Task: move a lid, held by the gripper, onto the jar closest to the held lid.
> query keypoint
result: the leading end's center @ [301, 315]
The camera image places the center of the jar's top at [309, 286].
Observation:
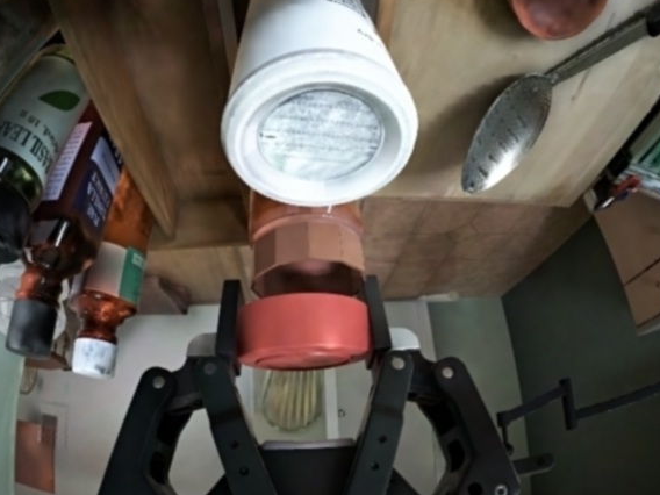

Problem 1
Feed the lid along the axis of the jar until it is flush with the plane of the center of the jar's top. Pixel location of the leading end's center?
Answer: [300, 291]

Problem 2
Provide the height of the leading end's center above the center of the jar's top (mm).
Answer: 11.4 mm

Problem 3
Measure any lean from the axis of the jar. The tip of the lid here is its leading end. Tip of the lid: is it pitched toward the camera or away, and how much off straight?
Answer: Toward, 2°

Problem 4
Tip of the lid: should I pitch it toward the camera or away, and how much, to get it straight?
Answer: Away, 2°

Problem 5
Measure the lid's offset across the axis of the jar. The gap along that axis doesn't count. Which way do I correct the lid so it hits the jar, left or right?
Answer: right

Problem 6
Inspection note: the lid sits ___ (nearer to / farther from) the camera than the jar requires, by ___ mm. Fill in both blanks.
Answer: Farther from, 4.6 mm

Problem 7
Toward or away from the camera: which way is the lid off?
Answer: Away from the camera
